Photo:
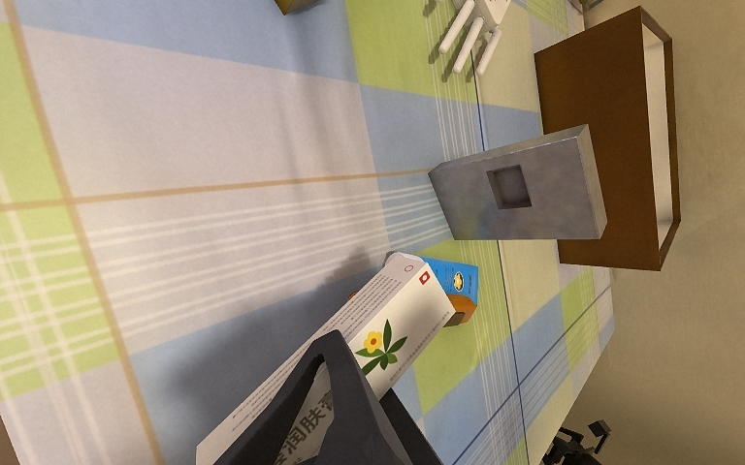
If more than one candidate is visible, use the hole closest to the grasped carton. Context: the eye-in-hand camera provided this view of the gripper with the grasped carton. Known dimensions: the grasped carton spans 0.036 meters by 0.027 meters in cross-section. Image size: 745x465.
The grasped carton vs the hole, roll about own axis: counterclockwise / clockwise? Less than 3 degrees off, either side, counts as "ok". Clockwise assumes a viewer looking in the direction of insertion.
ok
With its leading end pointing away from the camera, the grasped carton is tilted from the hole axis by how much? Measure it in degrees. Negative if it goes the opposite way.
-12
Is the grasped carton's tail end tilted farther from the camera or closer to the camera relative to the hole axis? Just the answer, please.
farther
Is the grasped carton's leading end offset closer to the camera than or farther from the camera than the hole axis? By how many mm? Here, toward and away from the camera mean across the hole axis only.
closer, 6 mm
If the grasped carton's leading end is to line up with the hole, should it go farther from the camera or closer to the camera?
farther
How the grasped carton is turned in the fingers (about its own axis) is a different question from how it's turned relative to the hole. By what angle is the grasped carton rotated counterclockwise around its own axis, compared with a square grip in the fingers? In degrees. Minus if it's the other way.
1
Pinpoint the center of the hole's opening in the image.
[508, 188]
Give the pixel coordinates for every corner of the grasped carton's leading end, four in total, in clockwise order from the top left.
[396, 254], [427, 262], [456, 311], [423, 298]
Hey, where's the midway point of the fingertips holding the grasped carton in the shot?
[349, 358]
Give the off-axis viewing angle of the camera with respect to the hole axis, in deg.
33 degrees
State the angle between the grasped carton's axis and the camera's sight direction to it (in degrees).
68 degrees
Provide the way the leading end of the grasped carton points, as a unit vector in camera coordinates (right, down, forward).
[0.70, -0.61, 0.36]
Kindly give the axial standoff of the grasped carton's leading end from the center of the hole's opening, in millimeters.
127 mm
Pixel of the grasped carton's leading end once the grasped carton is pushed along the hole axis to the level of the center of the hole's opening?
[513, 184]
